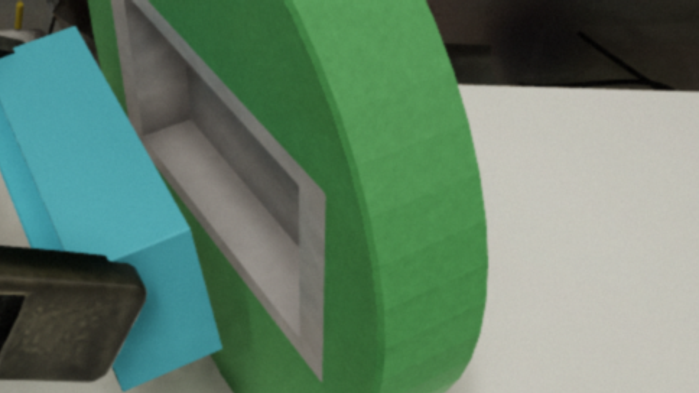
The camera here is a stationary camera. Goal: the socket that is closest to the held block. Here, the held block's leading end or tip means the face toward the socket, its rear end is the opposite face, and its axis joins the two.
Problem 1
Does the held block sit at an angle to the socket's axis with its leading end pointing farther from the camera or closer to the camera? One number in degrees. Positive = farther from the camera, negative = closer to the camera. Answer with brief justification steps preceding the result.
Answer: If it were straight, the held block would be seen about 75° from end-on
It's seen about 84° from end-on
Its rear end leans 84 - 75 = 9° farther from the camera, so its leading end points closer to the camera
Answer: -9
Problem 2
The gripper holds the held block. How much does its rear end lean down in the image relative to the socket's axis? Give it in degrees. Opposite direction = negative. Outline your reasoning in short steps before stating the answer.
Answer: Leading end at (145, 179)
20 mm back along its center line: (44, 219)
If it were straight, that would be at (44, 217)
The difference has a component of 2.4 px down in the image
At about 5.53 px/mm, that's 2.4 / 5.53 = 0.4 mm
Its rear end leans asin(0.4 / 20) = 1° that way, so its leading end points up in the image
Answer: 1
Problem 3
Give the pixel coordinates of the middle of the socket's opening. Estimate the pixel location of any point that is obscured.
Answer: (207, 157)
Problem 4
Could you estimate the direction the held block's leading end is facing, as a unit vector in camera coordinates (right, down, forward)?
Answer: [0.90, -0.38, 0.20]
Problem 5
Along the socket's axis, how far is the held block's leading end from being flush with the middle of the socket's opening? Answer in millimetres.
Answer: 13.0 mm
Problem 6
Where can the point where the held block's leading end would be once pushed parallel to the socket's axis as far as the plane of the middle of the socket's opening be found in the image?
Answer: (207, 157)
